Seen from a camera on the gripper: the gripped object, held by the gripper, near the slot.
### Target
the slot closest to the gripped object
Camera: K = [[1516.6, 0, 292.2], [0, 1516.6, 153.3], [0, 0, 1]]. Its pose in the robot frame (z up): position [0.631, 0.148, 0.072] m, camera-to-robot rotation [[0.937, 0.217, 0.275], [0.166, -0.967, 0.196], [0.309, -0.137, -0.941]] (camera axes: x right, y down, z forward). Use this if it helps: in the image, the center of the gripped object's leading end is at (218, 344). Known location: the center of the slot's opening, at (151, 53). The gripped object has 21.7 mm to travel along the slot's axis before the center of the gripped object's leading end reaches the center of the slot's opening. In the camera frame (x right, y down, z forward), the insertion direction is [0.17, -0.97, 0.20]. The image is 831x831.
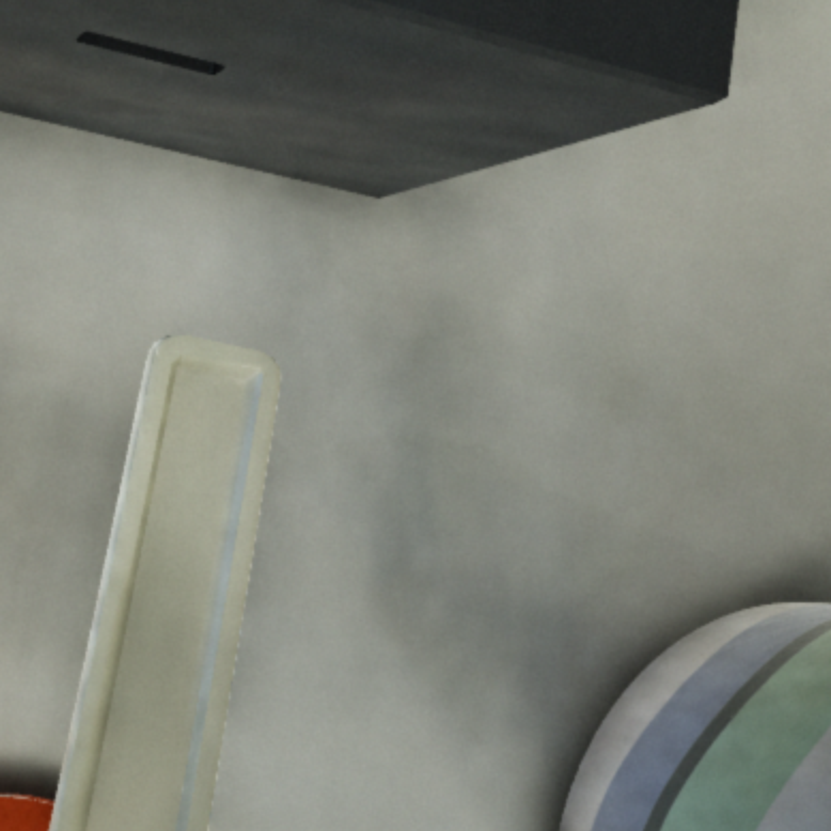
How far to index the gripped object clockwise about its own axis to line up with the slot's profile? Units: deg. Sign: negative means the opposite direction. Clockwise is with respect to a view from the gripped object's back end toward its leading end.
5

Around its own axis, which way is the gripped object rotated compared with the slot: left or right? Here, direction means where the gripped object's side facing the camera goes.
left

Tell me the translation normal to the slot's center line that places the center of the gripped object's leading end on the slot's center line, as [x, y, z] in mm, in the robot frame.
[-7.5, 0.0, -7.5]

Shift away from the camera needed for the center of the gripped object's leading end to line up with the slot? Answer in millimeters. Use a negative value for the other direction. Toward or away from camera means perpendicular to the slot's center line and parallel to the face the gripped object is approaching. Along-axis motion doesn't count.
5.7

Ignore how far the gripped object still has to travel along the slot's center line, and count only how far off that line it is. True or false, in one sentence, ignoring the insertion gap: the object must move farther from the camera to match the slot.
True, it must move farther from the camera.

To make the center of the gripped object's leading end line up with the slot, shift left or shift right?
left

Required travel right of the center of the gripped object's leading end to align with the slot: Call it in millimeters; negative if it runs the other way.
-8.9

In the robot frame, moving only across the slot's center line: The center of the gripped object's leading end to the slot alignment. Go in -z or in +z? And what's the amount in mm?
-z, 7.5 mm

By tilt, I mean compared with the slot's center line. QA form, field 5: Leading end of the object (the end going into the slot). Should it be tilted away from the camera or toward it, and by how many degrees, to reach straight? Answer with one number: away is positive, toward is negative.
-3°

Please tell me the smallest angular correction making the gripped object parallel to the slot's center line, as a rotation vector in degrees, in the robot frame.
[3, 0, 1]
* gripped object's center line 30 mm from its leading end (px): (135, 785)
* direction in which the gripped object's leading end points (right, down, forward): [0.17, -0.95, 0.25]
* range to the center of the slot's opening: 11.9 cm
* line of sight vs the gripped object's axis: 83°
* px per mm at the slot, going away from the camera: 3.1
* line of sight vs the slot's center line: 76°
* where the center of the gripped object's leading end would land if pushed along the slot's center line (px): (269, 57)
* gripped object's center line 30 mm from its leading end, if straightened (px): (141, 781)
